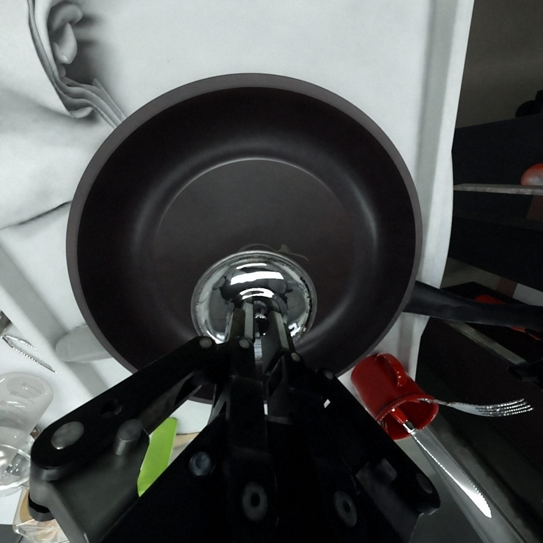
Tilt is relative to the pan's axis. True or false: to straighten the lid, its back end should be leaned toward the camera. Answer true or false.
false

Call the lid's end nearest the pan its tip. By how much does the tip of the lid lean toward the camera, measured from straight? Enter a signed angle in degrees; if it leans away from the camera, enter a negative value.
-4°

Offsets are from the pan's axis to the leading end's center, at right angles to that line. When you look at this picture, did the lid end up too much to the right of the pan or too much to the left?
left

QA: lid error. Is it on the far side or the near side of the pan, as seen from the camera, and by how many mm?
Near side, 5.8 mm
